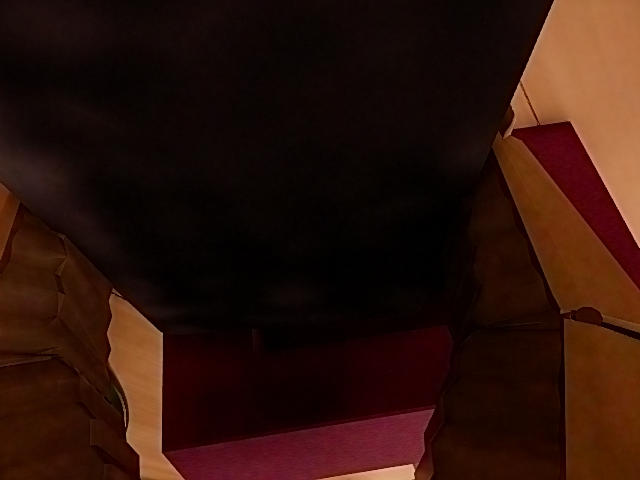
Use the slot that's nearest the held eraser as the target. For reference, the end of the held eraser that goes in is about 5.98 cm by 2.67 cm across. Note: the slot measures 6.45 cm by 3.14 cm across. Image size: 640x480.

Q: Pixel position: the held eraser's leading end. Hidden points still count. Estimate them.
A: (290, 272)

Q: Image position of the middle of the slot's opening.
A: (372, 280)

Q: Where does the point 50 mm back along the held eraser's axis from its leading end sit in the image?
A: (263, 158)

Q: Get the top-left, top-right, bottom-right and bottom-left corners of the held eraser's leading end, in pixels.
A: (172, 231), (401, 211), (416, 316), (170, 338)

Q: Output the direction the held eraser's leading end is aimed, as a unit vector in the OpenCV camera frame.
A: [0.04, 0.42, 0.91]

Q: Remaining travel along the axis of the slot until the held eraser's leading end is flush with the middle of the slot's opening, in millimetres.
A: 15.5 mm

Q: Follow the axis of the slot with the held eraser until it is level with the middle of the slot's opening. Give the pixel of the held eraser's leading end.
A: (296, 305)

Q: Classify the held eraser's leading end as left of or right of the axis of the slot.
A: left

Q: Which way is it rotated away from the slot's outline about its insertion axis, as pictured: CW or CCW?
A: CW

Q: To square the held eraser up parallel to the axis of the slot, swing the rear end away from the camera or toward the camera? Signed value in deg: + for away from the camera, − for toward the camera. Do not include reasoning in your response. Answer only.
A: 11.4

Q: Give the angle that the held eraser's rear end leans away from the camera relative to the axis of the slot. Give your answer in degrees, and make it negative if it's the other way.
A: -11.4

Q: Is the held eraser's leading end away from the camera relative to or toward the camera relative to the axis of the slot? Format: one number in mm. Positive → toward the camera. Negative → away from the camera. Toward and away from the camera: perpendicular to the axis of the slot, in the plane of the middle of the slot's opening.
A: 5.6

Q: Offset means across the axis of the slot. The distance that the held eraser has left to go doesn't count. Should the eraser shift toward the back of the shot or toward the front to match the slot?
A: Toward the back

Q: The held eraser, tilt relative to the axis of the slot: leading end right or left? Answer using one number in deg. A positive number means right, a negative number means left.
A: -0.4
